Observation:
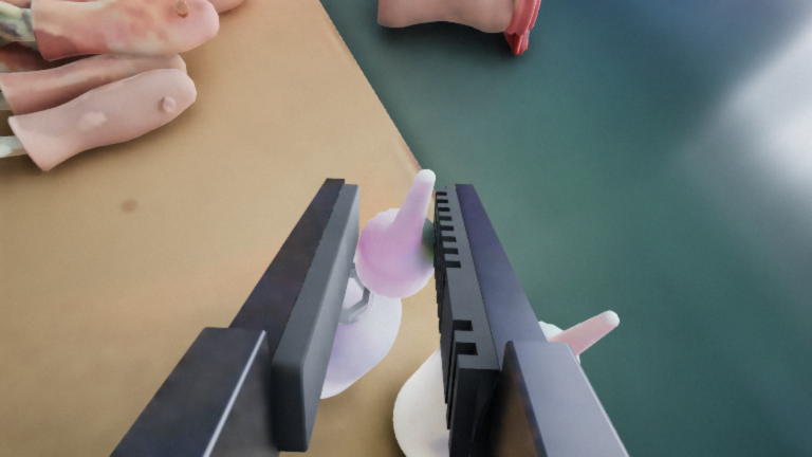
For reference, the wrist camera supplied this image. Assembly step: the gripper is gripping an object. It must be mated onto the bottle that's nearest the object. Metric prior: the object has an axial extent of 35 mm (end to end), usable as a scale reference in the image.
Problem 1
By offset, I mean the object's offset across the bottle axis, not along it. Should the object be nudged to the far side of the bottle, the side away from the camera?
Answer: No
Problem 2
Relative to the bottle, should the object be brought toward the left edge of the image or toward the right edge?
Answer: It should be brought toward the left edge.
